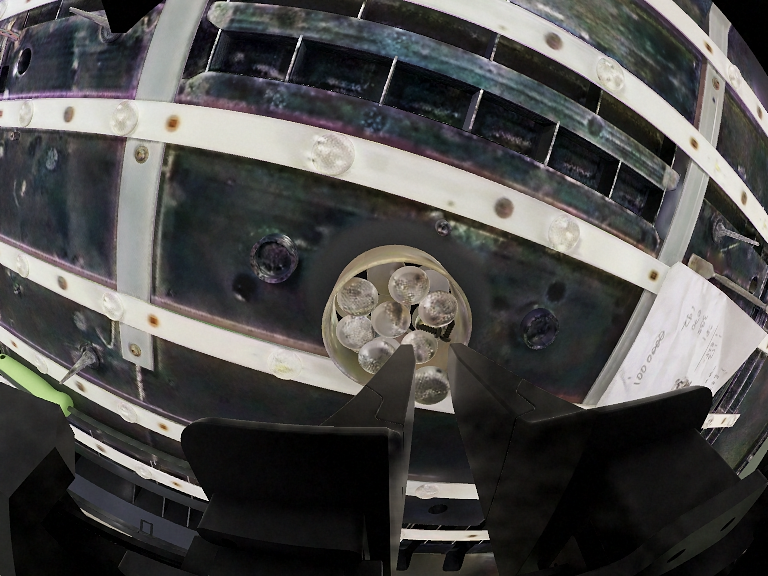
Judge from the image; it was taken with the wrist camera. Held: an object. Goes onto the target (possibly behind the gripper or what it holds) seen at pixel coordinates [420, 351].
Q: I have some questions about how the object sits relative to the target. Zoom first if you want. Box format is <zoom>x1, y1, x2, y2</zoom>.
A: <zoom>400, 300, 500, 400</zoom>
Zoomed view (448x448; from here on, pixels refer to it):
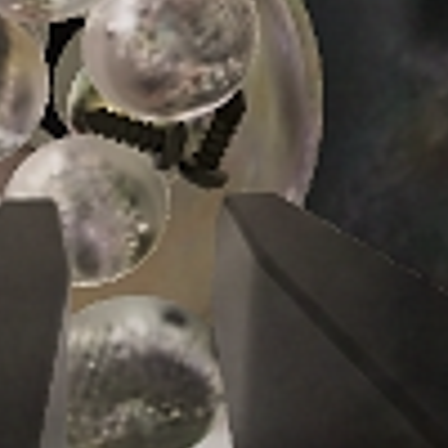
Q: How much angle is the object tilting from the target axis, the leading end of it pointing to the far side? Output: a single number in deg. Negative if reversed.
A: 4
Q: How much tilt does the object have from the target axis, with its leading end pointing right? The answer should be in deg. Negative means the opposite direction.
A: 3
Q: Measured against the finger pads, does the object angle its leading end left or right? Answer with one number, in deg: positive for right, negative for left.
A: 1
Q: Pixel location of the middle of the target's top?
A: (90, 230)
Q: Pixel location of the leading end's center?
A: (130, 378)
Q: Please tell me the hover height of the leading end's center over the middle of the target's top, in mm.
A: 21.8
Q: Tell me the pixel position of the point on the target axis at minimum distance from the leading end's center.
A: (124, 376)
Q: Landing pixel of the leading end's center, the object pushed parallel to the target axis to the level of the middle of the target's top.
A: (95, 232)
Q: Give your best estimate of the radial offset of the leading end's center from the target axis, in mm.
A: 0.5
